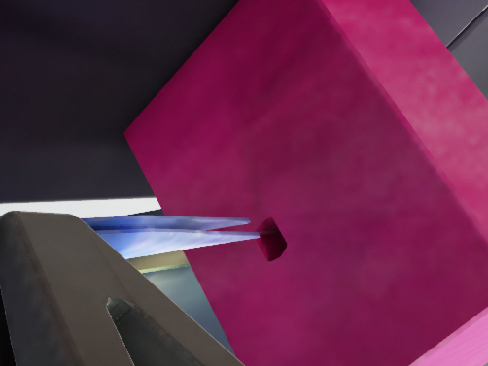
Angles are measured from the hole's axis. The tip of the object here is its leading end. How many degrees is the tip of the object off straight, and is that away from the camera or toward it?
17°, away from the camera

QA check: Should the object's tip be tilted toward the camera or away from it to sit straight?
The tip should be tilted 17° toward the camera.

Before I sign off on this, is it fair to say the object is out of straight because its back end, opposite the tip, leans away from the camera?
No

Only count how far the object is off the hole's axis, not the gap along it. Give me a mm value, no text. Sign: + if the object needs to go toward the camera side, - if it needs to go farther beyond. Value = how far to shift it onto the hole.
2.2

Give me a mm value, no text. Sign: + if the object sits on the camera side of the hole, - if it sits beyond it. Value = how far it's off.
-2.2

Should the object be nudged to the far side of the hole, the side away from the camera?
No

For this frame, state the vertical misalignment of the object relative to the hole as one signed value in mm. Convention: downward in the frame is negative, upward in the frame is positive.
+2.6 mm

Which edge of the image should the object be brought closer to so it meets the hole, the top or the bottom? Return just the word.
bottom

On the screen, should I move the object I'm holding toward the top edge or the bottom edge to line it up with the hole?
bottom
